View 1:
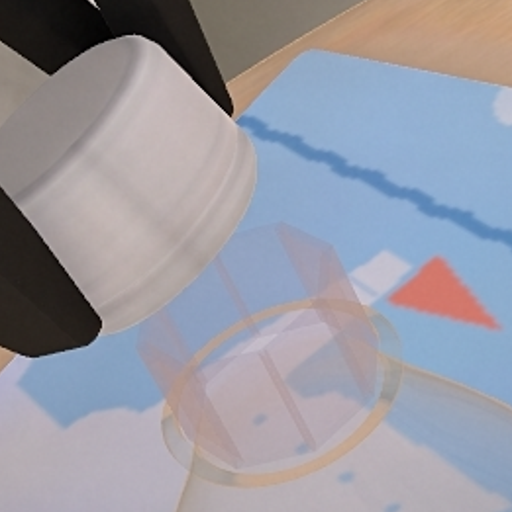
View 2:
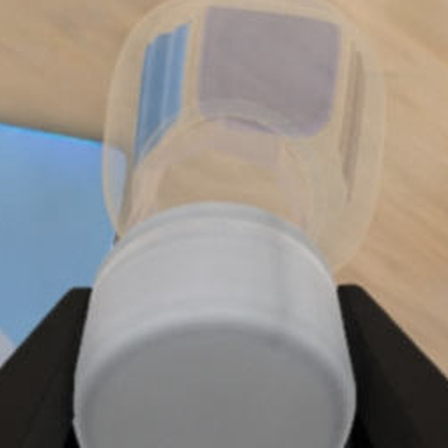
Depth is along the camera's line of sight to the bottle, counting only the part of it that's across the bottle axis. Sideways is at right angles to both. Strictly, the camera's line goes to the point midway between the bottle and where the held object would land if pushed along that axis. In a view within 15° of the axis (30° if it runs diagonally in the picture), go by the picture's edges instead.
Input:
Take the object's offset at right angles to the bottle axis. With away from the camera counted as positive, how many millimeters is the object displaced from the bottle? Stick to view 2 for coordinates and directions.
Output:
5.0 mm
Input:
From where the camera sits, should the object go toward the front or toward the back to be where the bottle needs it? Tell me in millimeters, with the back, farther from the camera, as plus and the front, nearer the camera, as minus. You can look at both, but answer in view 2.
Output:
-5.0 mm
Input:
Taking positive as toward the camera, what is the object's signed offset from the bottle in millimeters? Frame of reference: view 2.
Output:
-5.0 mm
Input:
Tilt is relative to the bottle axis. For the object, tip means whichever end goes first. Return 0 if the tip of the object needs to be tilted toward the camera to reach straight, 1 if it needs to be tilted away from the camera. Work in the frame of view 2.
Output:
1
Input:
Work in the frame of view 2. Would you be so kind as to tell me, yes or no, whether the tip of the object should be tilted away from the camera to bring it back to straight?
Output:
Yes
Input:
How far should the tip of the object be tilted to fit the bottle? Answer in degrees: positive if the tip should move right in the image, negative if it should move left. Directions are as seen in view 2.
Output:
+10.2°
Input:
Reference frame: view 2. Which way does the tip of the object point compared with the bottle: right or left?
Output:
Left
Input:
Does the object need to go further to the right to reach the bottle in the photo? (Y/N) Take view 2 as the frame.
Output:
N
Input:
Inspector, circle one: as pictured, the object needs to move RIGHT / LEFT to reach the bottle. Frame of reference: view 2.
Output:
Left
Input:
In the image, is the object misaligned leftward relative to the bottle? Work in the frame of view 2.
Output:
No
